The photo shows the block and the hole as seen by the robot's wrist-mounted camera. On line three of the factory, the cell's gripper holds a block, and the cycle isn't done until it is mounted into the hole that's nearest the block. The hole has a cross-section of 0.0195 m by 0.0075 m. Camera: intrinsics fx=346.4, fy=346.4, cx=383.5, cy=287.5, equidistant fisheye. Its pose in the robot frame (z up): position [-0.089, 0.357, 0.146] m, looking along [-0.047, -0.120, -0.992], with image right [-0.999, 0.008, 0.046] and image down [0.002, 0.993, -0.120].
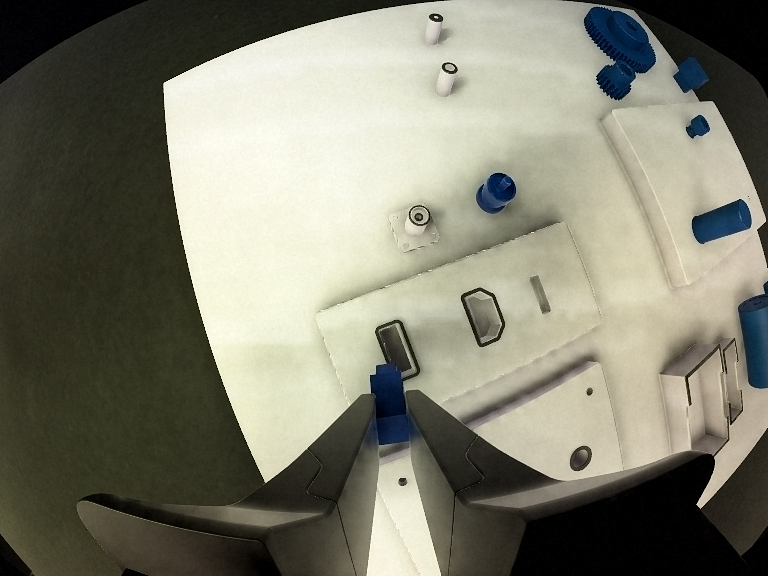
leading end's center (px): (390, 387)
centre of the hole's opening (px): (397, 351)
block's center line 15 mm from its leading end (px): (391, 410)
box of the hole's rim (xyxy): [379, 323, 416, 378]
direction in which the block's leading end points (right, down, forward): [-0.01, -0.21, 0.98]
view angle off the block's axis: 28°
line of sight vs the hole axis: 6°
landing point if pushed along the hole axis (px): (388, 381)
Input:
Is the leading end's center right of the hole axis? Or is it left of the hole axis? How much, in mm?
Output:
left, 3.7 mm
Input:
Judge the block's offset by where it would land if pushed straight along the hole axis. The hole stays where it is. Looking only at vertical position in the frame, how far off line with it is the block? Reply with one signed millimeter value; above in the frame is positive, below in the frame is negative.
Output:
-11.5 mm
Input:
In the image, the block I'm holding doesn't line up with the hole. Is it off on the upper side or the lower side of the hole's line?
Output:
lower
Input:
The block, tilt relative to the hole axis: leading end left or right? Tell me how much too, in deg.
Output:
right, 2°
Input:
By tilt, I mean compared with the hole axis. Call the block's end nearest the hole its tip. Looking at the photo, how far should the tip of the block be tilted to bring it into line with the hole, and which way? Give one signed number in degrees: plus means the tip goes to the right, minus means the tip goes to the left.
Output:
-2°
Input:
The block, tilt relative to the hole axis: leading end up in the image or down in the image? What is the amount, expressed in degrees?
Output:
up, 19°
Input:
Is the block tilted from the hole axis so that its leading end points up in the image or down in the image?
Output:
up
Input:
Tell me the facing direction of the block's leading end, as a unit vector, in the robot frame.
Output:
[-0.04, -0.32, -0.95]
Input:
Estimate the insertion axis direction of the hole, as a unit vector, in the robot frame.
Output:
[0.00, 0.00, -1.00]
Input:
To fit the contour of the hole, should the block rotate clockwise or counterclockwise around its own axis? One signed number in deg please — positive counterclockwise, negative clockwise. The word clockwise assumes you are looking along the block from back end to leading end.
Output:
+10
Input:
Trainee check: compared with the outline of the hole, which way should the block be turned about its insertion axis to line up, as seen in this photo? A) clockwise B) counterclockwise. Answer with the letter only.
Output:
B
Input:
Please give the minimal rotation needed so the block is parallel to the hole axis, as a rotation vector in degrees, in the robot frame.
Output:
[19, -2, 0]
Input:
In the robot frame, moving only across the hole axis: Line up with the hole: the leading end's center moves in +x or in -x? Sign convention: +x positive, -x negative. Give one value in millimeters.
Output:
-3.8
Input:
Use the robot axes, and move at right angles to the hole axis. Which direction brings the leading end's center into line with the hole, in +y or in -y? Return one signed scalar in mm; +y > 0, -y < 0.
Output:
-11.5
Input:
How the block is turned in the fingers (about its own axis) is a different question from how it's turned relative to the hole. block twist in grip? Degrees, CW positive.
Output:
-6°
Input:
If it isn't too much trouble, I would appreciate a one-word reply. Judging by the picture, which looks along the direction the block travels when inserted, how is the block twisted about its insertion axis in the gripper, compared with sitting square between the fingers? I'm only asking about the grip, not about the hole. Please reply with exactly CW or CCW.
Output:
CCW
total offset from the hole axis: 12.1 mm
